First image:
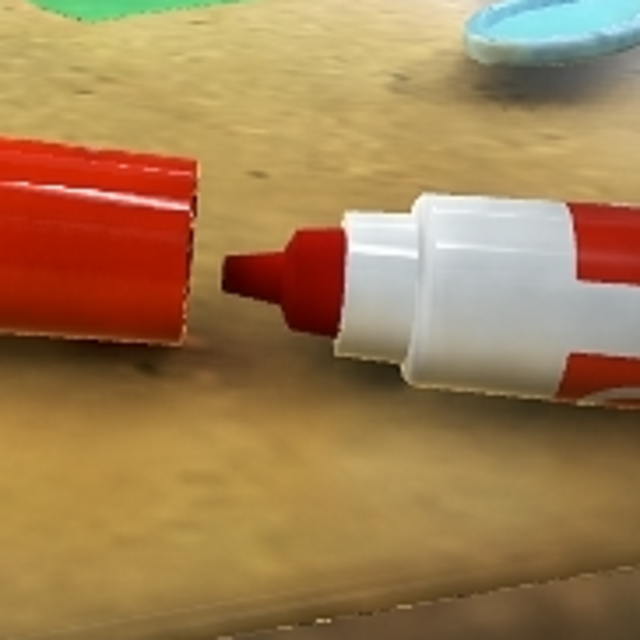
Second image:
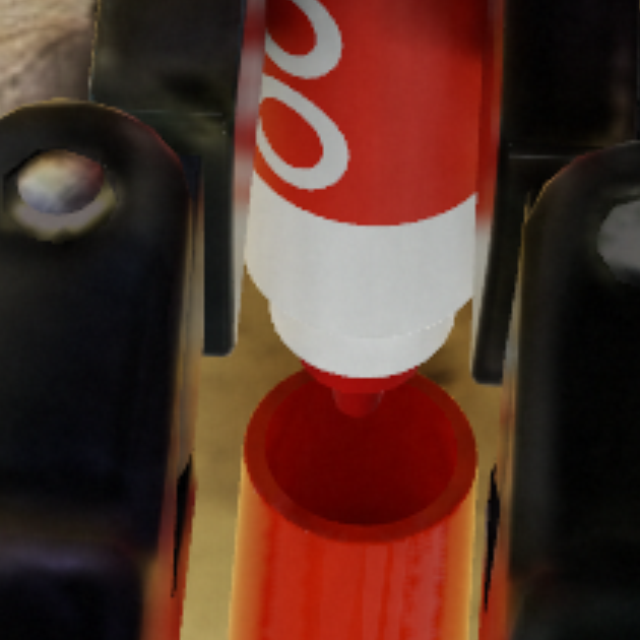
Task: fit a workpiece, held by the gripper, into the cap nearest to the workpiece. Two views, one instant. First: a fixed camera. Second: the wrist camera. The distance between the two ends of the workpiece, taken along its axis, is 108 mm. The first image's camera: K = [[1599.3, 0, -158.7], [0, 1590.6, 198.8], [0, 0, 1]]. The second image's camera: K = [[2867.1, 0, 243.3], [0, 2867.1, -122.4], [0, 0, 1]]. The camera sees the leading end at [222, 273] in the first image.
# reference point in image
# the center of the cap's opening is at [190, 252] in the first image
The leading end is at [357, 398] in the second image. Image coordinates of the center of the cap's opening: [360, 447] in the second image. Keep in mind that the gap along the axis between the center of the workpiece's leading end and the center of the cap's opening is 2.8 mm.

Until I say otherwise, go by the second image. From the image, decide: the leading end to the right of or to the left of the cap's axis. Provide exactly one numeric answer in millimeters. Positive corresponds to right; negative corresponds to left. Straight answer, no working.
-0.5
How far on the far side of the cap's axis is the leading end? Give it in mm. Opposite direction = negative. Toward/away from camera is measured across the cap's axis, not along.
2.0
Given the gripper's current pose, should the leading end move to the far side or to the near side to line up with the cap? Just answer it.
Near side
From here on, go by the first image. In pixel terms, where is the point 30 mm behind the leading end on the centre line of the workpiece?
[589, 303]
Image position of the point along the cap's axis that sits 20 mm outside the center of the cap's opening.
[430, 274]
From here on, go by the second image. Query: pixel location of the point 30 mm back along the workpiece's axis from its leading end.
[373, 97]
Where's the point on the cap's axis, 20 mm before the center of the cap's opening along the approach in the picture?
[374, 254]
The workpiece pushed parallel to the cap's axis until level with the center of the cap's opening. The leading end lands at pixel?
[355, 424]
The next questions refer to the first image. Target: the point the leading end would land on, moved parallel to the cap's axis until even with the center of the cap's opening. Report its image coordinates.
[189, 270]
